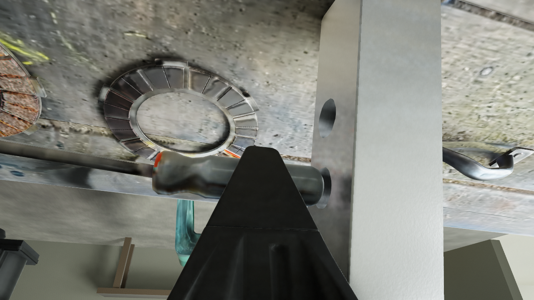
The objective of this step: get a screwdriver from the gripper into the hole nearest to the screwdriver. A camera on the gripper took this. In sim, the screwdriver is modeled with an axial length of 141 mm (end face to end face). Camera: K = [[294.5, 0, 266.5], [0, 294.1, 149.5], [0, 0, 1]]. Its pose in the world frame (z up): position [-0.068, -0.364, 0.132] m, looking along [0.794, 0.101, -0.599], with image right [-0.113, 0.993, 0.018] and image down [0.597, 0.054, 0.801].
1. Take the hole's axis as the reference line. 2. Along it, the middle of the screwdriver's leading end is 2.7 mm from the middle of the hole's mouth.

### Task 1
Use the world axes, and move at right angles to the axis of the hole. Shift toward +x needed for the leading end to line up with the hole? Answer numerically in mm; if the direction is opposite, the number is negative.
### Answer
+3.1
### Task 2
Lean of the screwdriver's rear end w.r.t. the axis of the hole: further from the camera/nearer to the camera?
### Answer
Further
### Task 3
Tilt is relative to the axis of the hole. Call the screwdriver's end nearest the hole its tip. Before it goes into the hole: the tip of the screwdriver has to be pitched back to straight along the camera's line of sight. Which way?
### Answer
Away from the lens
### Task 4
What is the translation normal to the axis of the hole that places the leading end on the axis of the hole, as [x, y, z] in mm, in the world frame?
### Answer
[3.1, -0.5, -2.2]
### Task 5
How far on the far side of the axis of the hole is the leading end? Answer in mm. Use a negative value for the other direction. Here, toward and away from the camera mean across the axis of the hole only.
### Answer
-3.8
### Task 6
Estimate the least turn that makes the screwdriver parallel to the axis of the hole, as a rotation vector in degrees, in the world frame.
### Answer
[-1, 0, -1]
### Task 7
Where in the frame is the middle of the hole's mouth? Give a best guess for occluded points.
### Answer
(322, 187)
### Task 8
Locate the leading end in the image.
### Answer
(319, 188)
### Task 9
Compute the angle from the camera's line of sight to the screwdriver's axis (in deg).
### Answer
67.8 degrees
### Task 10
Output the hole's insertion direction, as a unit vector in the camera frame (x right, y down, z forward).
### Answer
[0.96, 0.14, 0.22]
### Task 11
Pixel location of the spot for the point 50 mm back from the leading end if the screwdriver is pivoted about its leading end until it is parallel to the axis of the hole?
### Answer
(177, 170)
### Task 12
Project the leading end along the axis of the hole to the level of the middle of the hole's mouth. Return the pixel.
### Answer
(326, 189)
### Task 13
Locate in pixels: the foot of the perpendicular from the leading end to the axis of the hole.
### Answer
(315, 187)
